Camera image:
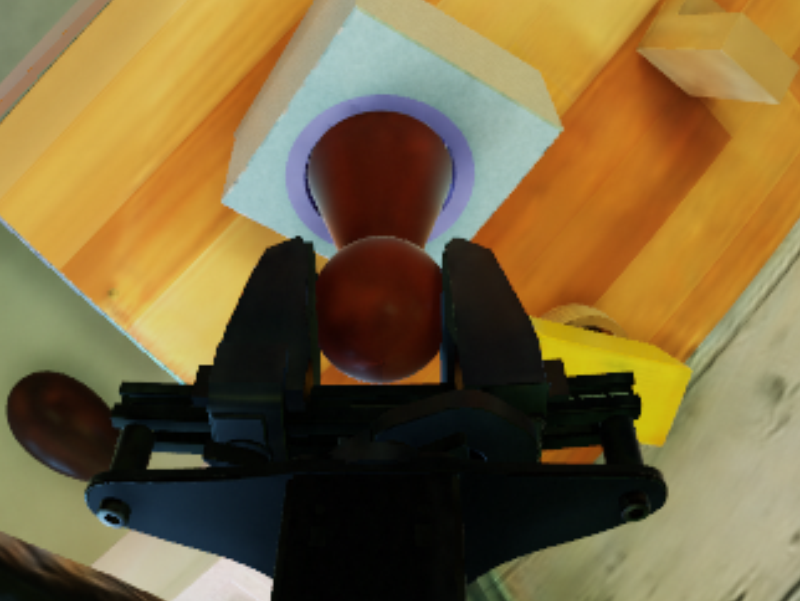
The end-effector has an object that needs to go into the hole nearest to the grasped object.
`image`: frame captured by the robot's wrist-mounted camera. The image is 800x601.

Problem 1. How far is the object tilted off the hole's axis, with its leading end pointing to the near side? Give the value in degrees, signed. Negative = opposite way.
-0.1

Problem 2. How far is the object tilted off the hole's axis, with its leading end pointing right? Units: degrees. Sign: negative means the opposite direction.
+0.8

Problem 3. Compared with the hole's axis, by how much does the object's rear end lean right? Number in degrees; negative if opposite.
-0.8

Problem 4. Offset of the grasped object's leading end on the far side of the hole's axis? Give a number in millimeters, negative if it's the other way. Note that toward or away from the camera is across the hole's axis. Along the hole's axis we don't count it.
-3.5

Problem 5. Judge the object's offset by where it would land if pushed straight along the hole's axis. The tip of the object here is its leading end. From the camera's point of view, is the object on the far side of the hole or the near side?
The near side

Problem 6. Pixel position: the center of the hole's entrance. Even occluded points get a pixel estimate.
(380, 179)

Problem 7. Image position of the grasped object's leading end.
(379, 172)

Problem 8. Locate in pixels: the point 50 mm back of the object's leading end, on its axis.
(380, 291)

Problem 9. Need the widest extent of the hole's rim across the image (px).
152 px

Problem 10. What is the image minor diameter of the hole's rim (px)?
127 px

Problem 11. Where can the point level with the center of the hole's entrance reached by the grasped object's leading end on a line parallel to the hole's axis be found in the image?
(379, 168)
